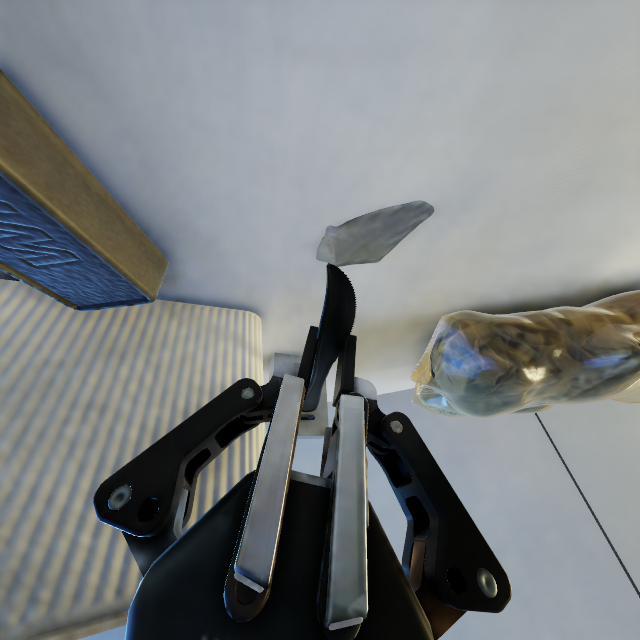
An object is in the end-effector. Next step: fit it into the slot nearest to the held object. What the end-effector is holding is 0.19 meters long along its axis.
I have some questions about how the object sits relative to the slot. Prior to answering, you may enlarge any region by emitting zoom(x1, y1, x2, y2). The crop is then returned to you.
zoom(260, 340, 360, 440)
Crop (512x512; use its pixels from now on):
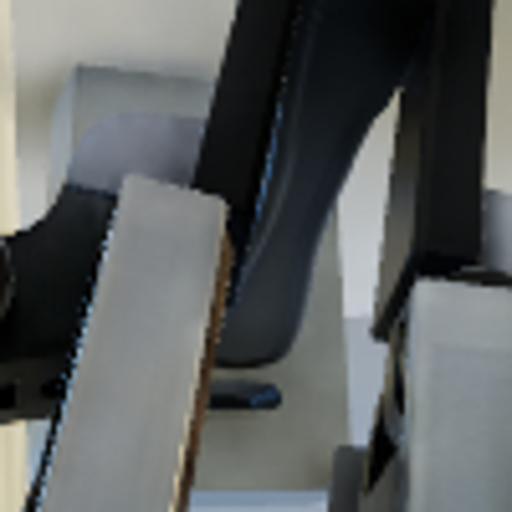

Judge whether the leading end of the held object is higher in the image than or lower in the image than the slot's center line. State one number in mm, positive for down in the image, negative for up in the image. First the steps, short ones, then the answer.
Leading end at (239, 364), slot at (234, 394)
Gap along the axis ≈ 10.8 mm
Pushed straight in, it lands at (222, 374)
Its miss has a component of 23.1 px up in the image
Scale that way ≈ 4.96 px/mm
Offset = 23.1 / 4.96 = 4.7 mm
So: -4.7

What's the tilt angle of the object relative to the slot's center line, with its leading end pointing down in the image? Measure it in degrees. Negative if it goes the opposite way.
+11

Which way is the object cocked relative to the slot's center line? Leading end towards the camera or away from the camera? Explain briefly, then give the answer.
Leading end at (239, 364)
50 mm back along its center line: (265, 275)
If it were straight, that would be at (335, 303)
The difference has a component of 44.6 px towards the camera
At about 5.26 px/mm, that's 44.6 / 5.26 = 8.5 mm
Its tail end leans asin(8.5 / 50) = 10° that way, so its leading end points away from the camera
So: Away
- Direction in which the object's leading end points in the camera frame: [-0.13, 0.62, 0.77]
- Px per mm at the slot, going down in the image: 5.0
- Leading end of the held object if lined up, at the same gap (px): (251, 384)
